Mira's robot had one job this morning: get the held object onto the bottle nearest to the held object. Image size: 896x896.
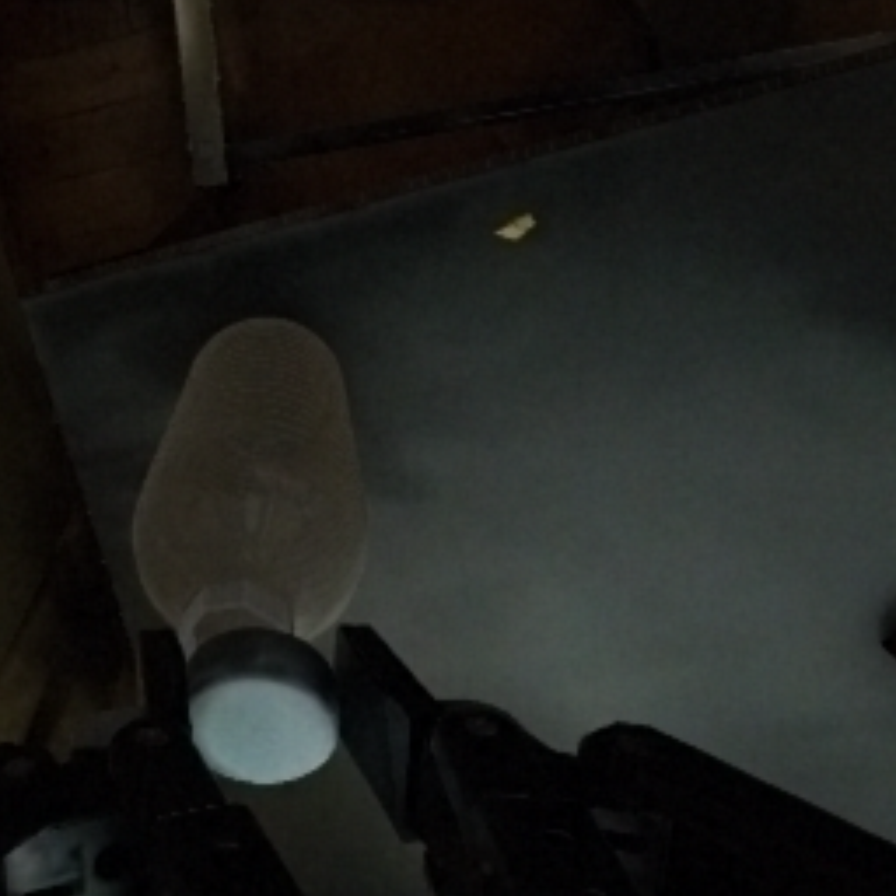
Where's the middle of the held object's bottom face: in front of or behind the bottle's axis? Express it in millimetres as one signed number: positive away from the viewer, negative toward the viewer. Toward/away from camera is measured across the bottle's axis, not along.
-0.6
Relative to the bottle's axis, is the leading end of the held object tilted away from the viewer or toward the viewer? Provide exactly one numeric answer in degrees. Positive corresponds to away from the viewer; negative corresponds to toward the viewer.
-8.6
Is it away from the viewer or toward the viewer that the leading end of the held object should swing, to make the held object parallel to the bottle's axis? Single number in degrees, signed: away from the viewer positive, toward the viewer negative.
8.6
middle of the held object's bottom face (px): [258, 683]
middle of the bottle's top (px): [234, 650]
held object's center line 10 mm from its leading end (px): [257, 721]
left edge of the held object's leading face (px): [183, 675]
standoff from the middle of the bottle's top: 11.6 mm
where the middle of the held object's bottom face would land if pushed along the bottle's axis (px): [260, 650]
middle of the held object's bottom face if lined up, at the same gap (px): [231, 682]
